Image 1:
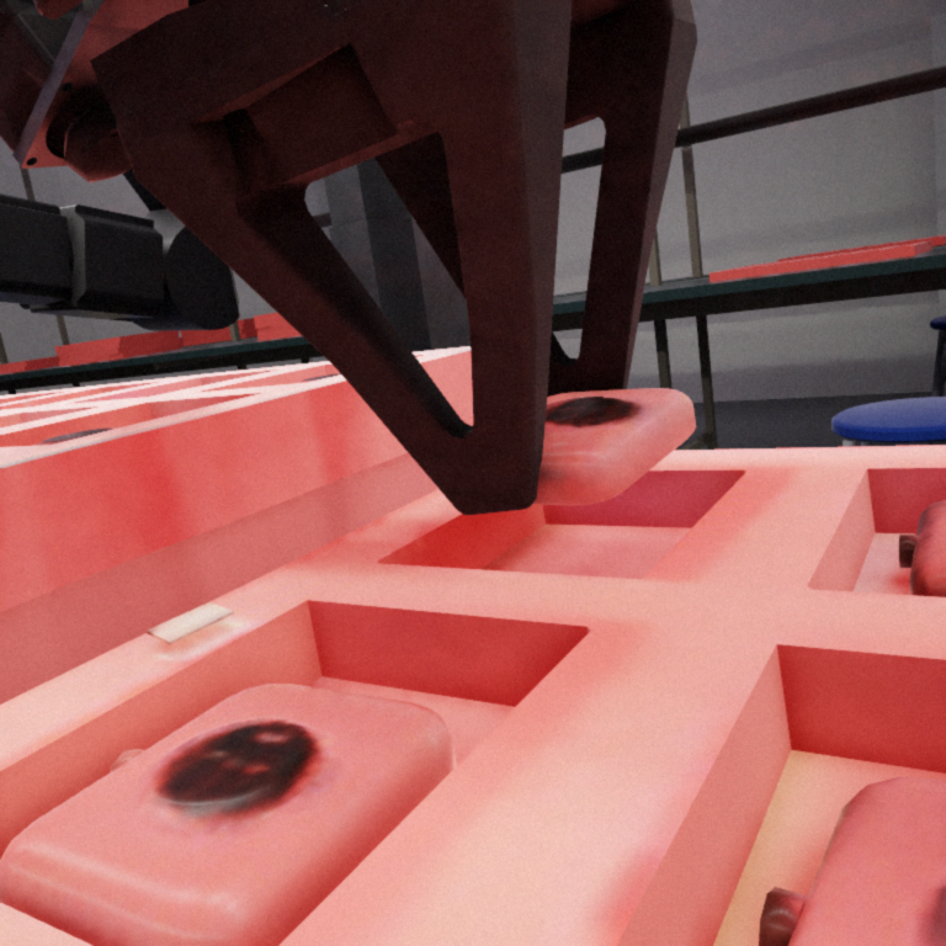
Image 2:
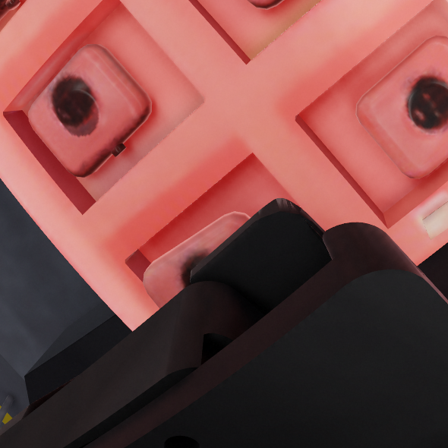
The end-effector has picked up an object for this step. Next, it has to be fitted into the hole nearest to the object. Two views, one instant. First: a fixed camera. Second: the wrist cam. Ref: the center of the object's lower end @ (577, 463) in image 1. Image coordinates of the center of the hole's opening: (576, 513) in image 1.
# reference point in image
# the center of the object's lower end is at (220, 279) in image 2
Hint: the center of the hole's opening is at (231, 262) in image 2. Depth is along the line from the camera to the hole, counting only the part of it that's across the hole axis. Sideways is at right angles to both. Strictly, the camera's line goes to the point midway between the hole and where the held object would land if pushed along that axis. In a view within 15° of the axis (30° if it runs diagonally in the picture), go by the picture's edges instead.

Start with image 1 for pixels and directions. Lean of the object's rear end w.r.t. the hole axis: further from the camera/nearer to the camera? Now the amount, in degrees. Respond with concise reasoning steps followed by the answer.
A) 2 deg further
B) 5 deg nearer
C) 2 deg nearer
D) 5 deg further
If it were straight, the object would be seen about 78° from end-on
It's seen about 73° from end-on
Its rear end leans 78 - 73 = 5° nearer to the camera, so its leading end points further from the camera
Answer: B
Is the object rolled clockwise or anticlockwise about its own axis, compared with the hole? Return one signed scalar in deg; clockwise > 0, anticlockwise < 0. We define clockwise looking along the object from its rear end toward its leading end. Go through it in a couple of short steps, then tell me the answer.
Across its leading end, its midline runs from (502, 462) to (662, 464)
Matched to the hole, that would run from (497, 466) to (666, 460)
So it's rolled about 6° clockwise
Answer: 6
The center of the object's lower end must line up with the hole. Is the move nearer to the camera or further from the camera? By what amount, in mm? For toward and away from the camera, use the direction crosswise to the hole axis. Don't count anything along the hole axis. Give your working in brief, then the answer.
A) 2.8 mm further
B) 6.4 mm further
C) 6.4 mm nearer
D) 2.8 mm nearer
Image 1: leading end at (577, 463), hole at (576, 513)
Image 2: leading end at (220, 279), hole at (231, 262)
Let g be the gap along the axis, d the offset away from image 1's camera, and s the offset to the right in image 1
s ≈ 1.2 mm
In image 1 it looks 9.1 mm out along the axis: 0.96 g + 0.27 d = 9.1
In image 2 it looks 6.3 mm out along the axis: 0.44 g + 0.9 d - 0.05 s = 6.3
Solving: g = 8.7 mm, d = 2.8 mm
Answer: D
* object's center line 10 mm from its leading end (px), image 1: (567, 412)
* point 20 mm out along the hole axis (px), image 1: (563, 406)
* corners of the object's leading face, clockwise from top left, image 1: (438, 502), (555, 430), (708, 427), (607, 510)
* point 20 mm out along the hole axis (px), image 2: (221, 290)
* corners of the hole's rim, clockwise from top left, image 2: (122, 260), (252, 151), (348, 259), (214, 353)
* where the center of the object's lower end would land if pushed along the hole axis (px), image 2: (224, 268)
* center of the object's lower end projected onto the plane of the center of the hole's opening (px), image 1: (582, 508)
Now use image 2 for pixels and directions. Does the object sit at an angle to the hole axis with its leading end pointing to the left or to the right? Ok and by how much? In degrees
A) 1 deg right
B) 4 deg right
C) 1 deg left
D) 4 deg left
D
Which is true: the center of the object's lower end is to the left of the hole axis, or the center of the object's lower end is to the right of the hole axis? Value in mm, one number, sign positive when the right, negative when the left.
-1.4
